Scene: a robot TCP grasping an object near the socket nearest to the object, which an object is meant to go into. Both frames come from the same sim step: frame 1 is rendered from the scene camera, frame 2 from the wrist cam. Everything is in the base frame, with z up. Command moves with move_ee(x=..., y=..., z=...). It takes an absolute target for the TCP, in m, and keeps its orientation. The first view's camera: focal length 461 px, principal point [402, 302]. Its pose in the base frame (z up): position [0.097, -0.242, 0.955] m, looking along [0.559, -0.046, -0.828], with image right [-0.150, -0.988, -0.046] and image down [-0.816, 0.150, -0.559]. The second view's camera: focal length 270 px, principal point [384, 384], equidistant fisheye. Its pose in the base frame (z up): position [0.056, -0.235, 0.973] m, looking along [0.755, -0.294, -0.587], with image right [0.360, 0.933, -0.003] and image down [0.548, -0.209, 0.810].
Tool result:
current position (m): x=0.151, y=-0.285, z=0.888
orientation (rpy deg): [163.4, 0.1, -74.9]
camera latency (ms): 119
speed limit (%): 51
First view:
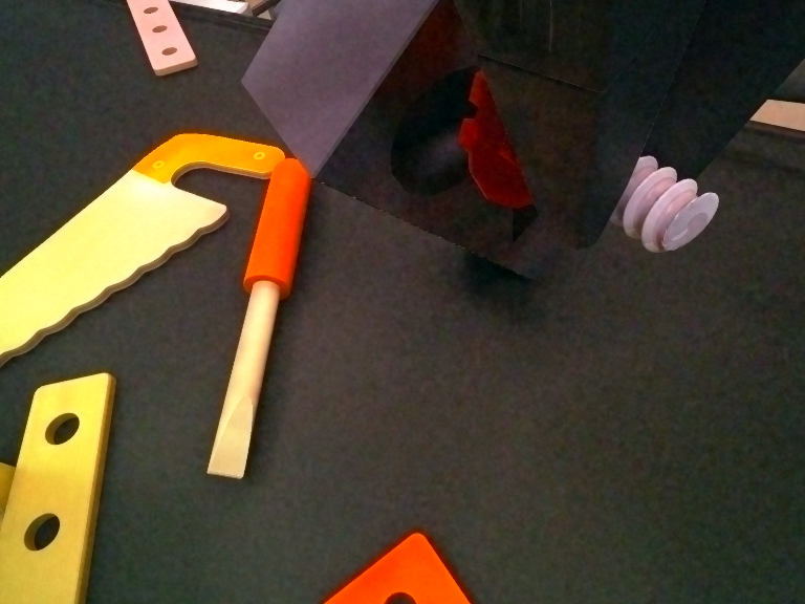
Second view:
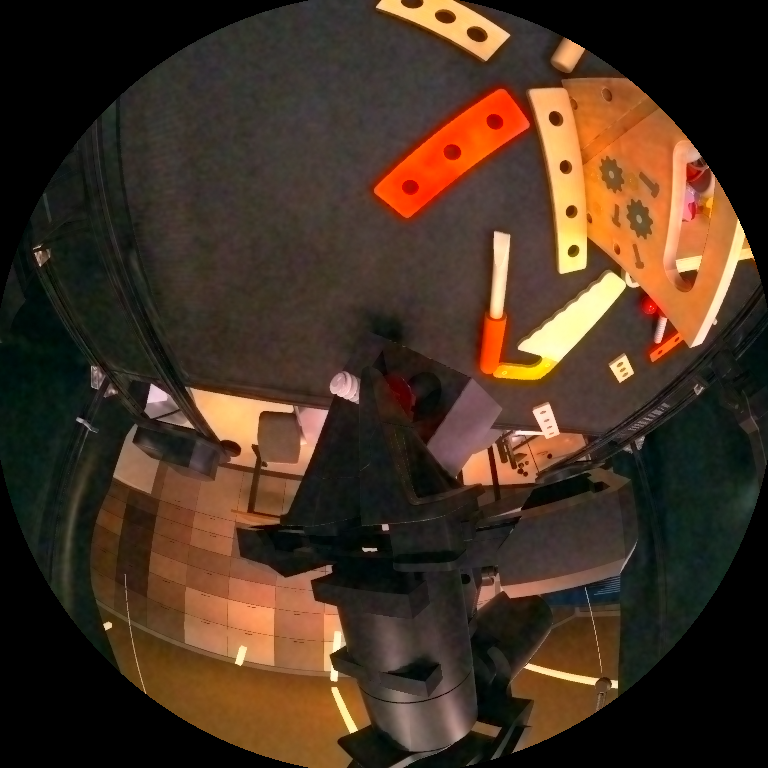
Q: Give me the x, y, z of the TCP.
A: x=0.151, y=-0.285, z=0.888
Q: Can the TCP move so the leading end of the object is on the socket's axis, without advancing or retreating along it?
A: move_ee(x=0.148, y=-0.279, z=0.876)
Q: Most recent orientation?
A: [163.4, 0.1, -74.9]
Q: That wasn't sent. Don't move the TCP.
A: move_ee(x=0.151, y=-0.285, z=0.888)
